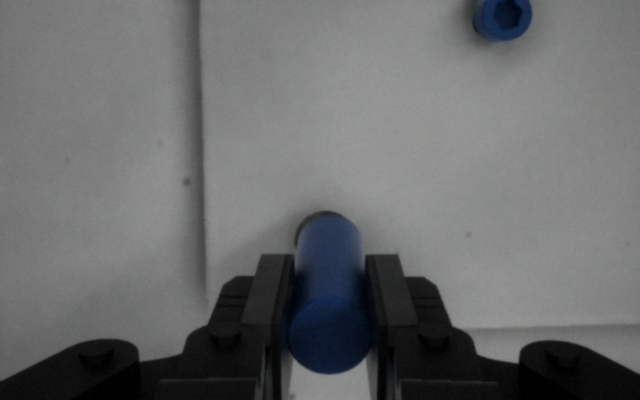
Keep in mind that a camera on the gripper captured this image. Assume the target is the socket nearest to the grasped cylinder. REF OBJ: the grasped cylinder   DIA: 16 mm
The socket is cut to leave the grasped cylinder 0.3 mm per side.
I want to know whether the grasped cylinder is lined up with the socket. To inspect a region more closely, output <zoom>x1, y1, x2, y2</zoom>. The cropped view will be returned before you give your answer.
<zoom>220, 110, 440, 330</zoom>
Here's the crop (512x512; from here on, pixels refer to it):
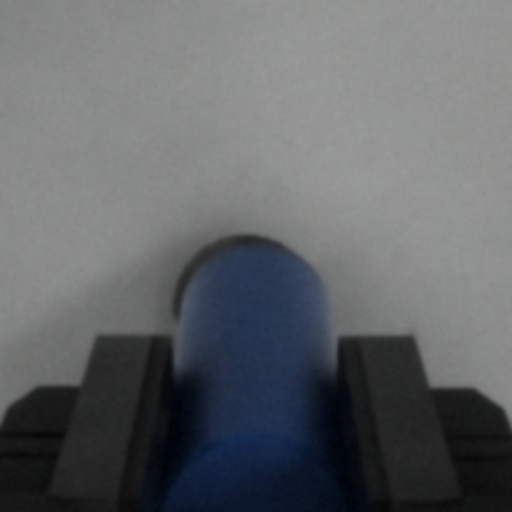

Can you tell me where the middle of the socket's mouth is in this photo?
(245, 307)

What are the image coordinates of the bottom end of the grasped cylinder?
(256, 312)

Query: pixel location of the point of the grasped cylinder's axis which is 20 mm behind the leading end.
(255, 383)

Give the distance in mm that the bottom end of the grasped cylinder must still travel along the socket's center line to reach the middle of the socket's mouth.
Unclear when looking along the axis: about 8 to 29 mm. A side view would settle it.

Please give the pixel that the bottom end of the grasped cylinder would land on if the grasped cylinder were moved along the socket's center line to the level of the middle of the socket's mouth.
(244, 290)

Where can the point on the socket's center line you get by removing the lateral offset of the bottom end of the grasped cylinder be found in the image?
(256, 330)

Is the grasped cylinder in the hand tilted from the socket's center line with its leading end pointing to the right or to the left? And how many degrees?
5 deg right

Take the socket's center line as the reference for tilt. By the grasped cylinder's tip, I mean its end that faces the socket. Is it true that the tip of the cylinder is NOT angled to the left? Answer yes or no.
yes

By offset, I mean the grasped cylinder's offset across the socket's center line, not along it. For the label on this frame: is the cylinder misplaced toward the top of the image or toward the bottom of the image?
Top

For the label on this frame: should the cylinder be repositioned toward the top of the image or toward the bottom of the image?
Bottom

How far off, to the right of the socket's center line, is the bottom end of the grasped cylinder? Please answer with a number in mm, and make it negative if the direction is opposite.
-0.1

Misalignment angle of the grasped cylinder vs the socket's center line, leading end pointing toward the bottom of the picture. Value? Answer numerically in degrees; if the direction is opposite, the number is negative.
-9

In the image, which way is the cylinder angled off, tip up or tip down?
Tip up
